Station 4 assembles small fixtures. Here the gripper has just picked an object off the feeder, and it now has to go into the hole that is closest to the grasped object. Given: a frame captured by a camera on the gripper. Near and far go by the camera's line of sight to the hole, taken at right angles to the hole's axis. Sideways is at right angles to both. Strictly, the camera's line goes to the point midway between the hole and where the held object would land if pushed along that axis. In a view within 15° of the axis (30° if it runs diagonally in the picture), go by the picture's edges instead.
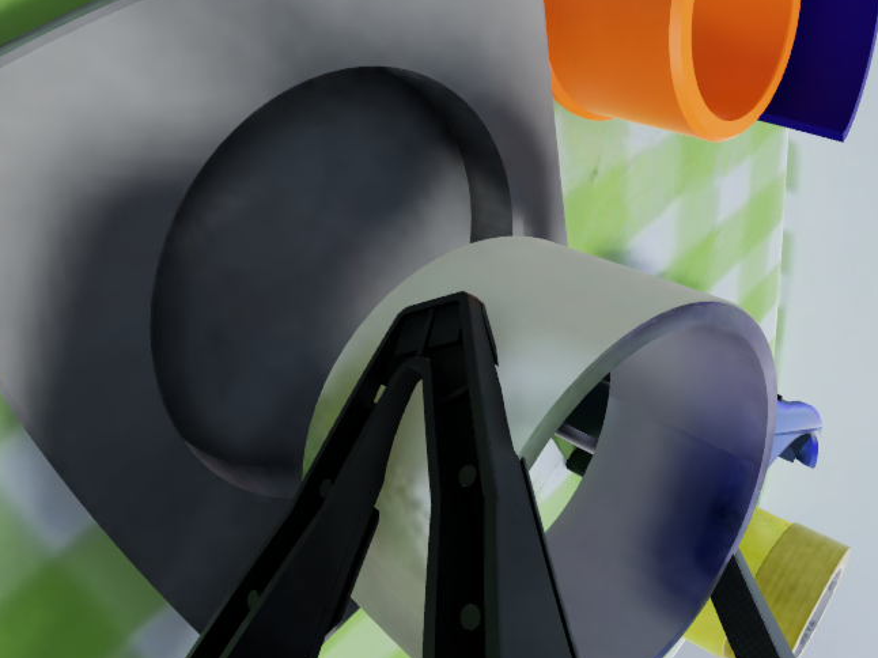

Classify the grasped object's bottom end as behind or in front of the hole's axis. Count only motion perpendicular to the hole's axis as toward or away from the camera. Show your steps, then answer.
Leading end at [486, 439], hole at [360, 296]
Gap along the axis ≈ 24.0 mm
Pushed straight in, it lands at [409, 393]
Its miss has a component of 90.0 px away from the viewer
Scale that way ≈ 3.3 px/mm
Offset = 90.0 / 3.3 = 27.3 mm
Answer: Behind

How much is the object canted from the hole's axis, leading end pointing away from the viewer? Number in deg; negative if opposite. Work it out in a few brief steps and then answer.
If it were straight, the object would be seen about 56° from end-on
It's seen about 48° from end-on
Its back end leans 56 - 48 = 8° toward the viewer, so its leading end points away from the viewer
Answer: 8
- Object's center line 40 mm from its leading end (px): [635, 529]
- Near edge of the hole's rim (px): [192, 182]
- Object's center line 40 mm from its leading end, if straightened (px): [649, 529]
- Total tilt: 8°
